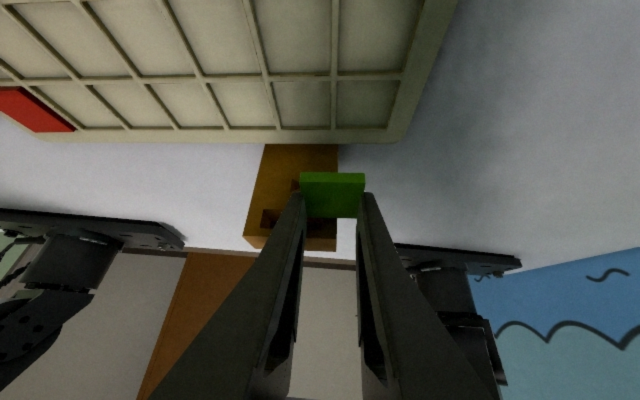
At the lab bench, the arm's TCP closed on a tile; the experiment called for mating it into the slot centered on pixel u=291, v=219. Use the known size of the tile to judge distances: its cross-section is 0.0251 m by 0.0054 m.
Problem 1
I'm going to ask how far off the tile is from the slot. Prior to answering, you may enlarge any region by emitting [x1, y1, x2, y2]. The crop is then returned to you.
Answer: [180, 40, 450, 310]
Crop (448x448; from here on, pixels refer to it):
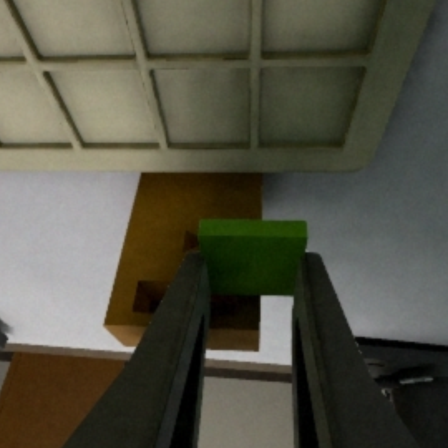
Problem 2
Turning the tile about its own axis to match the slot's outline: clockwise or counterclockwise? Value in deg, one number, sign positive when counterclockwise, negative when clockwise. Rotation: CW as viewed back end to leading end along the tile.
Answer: -1
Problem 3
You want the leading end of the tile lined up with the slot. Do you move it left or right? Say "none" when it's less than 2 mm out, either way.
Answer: left
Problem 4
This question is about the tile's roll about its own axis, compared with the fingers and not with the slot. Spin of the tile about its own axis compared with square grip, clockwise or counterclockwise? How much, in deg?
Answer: counterclockwise, 1°
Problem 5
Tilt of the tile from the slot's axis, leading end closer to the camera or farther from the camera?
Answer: closer
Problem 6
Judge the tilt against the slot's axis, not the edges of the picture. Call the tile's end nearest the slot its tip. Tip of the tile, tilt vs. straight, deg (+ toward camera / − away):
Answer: 7°
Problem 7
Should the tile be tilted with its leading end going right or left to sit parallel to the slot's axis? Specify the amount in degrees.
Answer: right, 3°
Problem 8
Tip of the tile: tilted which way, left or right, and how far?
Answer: 3° to the left
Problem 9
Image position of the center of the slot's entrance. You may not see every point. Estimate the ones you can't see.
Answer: [184, 297]
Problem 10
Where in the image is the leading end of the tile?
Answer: [251, 287]
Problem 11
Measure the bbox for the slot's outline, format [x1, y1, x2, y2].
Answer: [131, 280, 236, 315]
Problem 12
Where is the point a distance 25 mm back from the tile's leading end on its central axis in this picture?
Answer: [252, 227]
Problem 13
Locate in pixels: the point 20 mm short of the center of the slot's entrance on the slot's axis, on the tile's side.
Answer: [170, 263]
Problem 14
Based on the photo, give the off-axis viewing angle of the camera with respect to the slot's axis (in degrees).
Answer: 27°
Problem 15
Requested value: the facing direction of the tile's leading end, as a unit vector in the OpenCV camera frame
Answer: [0.03, 0.60, 0.80]
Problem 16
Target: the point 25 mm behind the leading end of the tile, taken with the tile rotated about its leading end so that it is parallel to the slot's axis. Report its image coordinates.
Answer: [250, 238]
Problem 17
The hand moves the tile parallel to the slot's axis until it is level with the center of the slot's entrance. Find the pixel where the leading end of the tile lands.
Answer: [251, 293]
